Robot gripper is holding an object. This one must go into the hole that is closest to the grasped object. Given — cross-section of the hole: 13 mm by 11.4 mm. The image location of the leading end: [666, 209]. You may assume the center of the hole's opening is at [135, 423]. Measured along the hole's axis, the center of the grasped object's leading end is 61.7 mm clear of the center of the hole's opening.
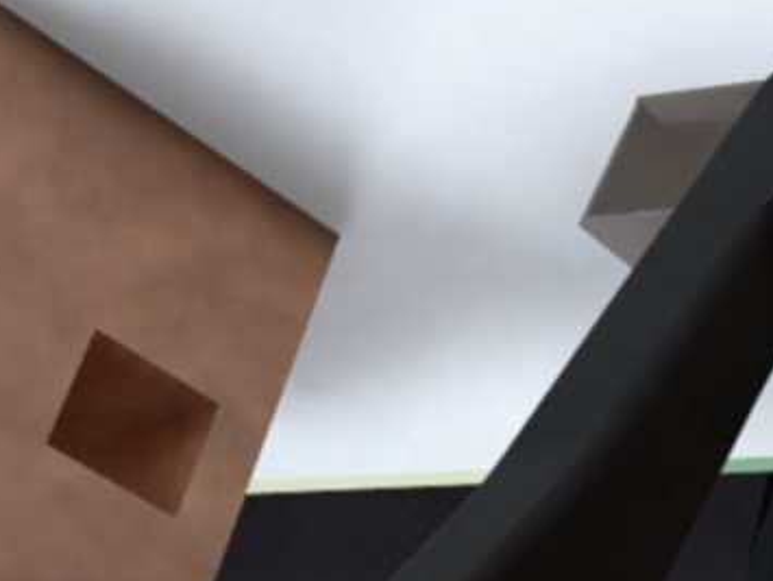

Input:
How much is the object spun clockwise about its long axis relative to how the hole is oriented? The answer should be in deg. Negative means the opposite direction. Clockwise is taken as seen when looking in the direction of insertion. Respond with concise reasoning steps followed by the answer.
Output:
Across its leading end, its midline runs from [636, 274] to [696, 146]
Matched to the hole, that would run from [636, 274] to [696, 145]
So it's rolled about 0°
So: 0
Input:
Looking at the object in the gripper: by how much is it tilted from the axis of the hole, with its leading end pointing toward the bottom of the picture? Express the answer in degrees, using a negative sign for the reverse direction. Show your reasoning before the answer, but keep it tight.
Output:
Leading end at [666, 209]
10 mm back along its center line: [766, 200]
If it were straight, that would be at [772, 162]
The difference has a component of 32.4 px toward the bottom of the picture
At about 15.45 px/mm, that's 32.4 / 15.45 = 2.1 mm
Its back end leans asin(2.1 / 10) = 12° that way, so its leading end points toward the top of the picture
So: -12
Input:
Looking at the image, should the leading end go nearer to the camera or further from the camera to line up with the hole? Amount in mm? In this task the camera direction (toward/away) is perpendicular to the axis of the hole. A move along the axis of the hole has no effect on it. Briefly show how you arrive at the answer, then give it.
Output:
Leading end at [666, 209], hole at [135, 423]
Gap along the axis ≈ 61.7 mm
Pushed straight in, it lands at [168, 432]
Its miss has a component of 26.6 px further from the camera
Scale that way ≈ 10.1 px/mm
Offset = 26.6 / 10.1 = 2.6 mm
So: Nearer, 2.6 mm
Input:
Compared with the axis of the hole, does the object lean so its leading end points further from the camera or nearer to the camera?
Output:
Further
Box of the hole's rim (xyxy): [45, 328, 219, 518]
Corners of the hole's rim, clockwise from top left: [95, 328], [219, 404], [175, 518], [45, 443]
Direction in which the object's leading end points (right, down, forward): [-0.67, 0.06, 0.74]
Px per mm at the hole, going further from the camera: 10.2
